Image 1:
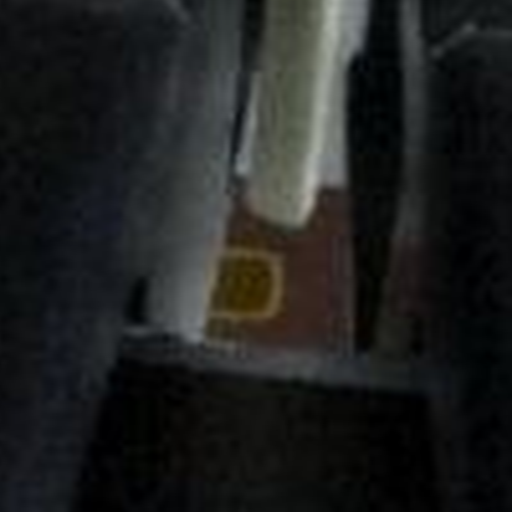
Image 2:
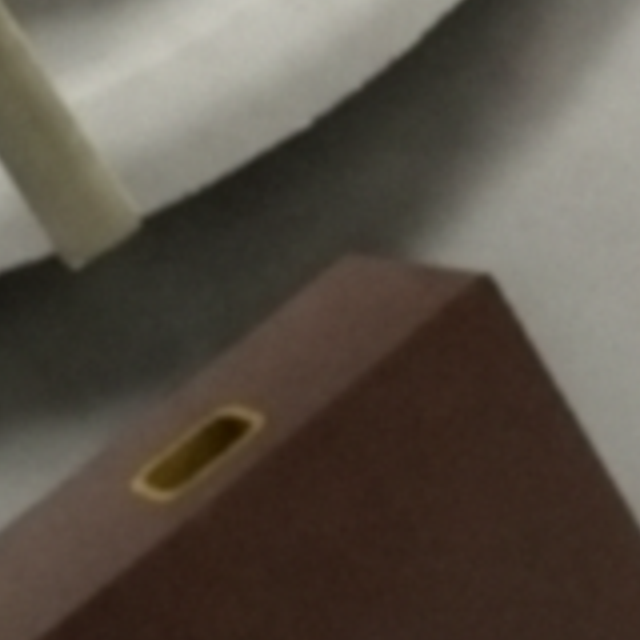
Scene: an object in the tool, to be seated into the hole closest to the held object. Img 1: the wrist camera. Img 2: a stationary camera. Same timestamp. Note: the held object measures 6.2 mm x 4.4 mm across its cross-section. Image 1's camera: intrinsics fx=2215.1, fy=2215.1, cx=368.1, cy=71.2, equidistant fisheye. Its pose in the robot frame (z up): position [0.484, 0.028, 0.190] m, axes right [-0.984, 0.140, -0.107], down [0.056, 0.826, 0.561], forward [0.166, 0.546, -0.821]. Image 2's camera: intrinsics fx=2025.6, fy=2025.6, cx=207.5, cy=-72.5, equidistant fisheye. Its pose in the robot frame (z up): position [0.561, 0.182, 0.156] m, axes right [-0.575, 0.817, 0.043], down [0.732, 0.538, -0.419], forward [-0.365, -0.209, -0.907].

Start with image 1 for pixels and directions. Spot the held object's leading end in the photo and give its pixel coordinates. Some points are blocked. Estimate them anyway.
(279, 202)
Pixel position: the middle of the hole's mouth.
(234, 283)
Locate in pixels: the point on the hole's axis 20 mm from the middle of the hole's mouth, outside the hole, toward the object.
(241, 211)
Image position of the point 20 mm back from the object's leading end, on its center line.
(289, 116)
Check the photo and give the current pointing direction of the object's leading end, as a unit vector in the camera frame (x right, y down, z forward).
[-0.08, 0.45, 0.89]
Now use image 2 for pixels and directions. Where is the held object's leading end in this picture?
(105, 242)
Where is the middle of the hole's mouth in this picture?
(197, 452)
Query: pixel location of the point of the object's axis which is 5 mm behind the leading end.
(67, 185)
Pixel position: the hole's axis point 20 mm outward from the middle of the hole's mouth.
(47, 226)
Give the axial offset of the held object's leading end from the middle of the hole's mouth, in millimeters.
15.7 mm
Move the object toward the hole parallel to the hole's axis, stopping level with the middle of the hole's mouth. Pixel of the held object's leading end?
(218, 414)
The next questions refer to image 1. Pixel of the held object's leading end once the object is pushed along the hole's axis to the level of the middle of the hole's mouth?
(271, 259)
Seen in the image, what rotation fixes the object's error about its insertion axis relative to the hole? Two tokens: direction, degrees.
anticlockwise 23
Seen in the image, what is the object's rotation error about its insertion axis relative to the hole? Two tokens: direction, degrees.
clockwise 23
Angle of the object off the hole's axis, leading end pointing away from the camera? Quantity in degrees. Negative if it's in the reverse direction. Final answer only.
-1
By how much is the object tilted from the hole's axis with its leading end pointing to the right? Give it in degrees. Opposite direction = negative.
1
